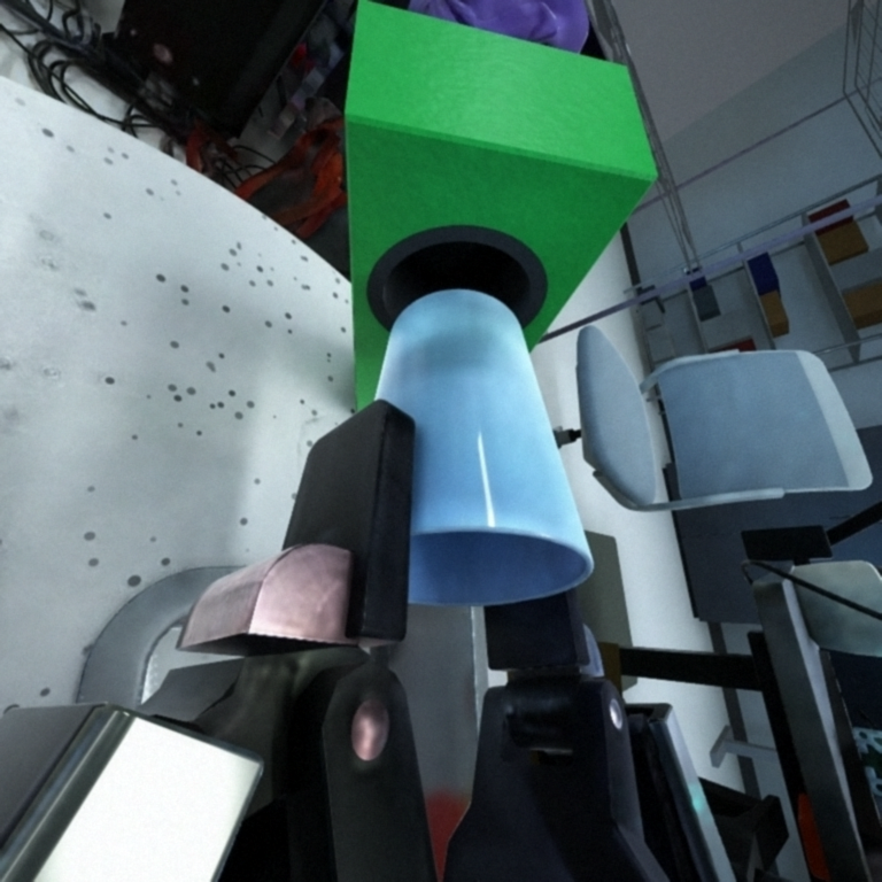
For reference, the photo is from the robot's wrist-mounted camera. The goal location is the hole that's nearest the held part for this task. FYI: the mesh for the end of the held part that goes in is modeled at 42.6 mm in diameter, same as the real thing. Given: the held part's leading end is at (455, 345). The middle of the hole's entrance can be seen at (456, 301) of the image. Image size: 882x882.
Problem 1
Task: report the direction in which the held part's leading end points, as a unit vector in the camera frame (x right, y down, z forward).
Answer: [0.00, -0.82, 0.58]

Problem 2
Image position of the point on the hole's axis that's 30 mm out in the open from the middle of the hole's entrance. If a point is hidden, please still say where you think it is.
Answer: (458, 388)

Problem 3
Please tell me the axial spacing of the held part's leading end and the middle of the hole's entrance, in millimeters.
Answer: 16

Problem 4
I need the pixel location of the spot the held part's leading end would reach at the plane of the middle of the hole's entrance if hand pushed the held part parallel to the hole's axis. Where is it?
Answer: (454, 300)

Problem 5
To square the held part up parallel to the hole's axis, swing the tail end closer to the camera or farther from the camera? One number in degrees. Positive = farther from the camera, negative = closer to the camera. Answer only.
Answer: 15

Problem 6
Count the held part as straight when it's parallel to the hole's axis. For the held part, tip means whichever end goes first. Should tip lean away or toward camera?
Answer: toward
